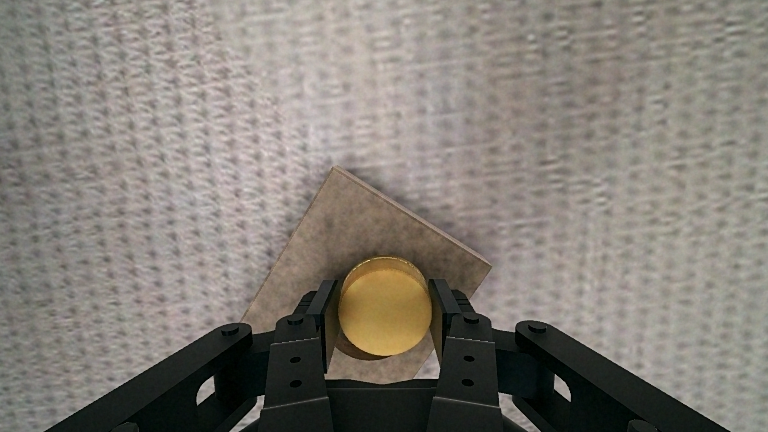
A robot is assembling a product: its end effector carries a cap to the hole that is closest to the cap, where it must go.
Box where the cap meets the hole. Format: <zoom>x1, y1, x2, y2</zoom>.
<zoom>310, 150, 530, 370</zoom>
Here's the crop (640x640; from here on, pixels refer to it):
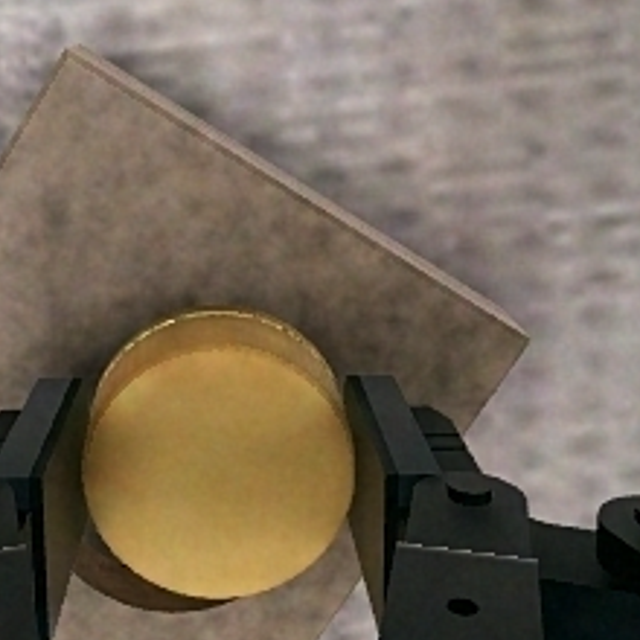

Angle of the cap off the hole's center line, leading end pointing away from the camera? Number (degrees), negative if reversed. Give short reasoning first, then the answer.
If it were straight, the cap would be seen about 23° from end-on
It's seen about 24° from end-on
Its rear end leans 24 - 23 = 1° away from the camera, so its leading end points toward the camera
=> -1

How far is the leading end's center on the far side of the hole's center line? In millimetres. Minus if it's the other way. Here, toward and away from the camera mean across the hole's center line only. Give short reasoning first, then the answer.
Leading end at (217, 425), hole at (173, 485)
Gap along the axis ≈ 2.8 mm
Pushed straight in, it lands at (217, 418)
Its miss has a component of 67.5 px toward the camera
Scale that way ≈ 5.82 px/mm
Offset = 67.5 / 5.82 = 11.6 mm
=> -11.6
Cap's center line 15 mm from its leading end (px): (219, 468)
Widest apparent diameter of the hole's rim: 280 px
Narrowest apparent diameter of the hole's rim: 260 px
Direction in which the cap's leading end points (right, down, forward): [-0.01, -0.19, 0.98]
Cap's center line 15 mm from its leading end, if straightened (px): (218, 467)
